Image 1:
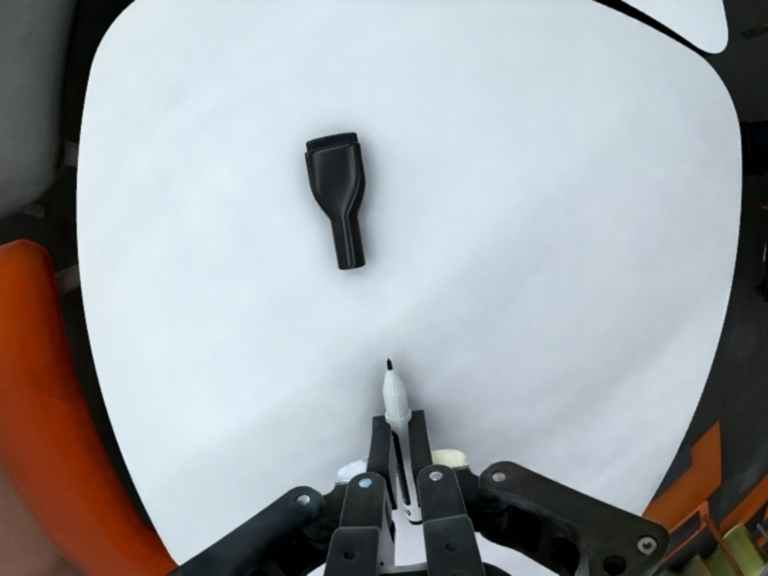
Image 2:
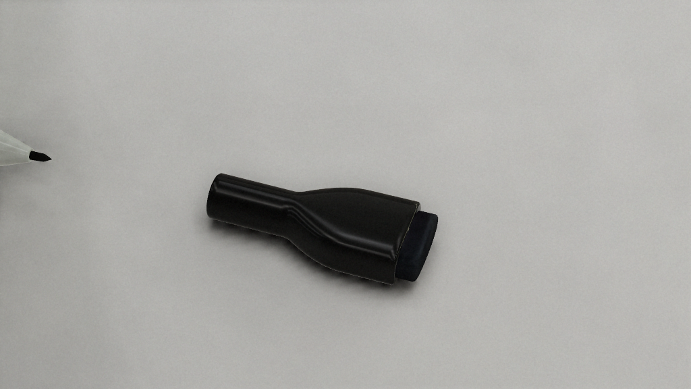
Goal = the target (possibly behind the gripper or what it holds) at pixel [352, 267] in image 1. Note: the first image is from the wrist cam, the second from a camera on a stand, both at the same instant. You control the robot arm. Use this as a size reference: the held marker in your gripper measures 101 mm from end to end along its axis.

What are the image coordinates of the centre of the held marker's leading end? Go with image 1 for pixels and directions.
(388, 357)
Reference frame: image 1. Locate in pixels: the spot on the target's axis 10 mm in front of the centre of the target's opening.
(356, 293)
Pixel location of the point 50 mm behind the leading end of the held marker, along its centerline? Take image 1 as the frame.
(405, 454)
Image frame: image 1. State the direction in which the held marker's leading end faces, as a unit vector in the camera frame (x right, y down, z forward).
[-0.16, -0.95, -0.28]
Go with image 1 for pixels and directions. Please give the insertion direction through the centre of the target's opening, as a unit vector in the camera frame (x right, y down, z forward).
[-0.15, -0.96, -0.22]
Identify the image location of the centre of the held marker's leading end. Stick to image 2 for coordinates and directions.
(52, 159)
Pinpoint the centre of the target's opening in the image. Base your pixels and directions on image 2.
(214, 195)
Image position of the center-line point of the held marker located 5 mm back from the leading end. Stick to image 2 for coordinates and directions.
(31, 155)
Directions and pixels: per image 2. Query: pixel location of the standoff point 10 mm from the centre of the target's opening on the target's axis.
(171, 184)
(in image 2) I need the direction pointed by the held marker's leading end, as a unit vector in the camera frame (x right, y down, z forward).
[0.95, 0.18, -0.25]
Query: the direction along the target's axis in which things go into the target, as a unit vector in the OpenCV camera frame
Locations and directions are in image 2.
[0.95, 0.23, -0.21]
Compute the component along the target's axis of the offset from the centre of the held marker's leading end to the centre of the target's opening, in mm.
34 mm
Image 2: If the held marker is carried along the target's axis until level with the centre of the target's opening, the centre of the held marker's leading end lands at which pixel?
(199, 196)
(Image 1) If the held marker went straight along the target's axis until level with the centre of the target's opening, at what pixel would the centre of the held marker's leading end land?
(373, 266)
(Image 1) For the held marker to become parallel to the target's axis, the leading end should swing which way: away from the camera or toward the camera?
Away
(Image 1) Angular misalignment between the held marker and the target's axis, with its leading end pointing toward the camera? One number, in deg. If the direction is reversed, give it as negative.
4
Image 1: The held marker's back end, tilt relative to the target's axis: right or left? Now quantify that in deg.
Right, 1°
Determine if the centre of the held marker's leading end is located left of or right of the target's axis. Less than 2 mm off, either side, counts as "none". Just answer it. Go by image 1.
Right
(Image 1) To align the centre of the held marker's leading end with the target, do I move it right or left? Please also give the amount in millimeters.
Left, 7 mm
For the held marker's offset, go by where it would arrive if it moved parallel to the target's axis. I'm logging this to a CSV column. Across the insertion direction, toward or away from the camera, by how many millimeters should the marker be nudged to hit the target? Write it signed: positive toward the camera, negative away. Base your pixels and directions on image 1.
-8
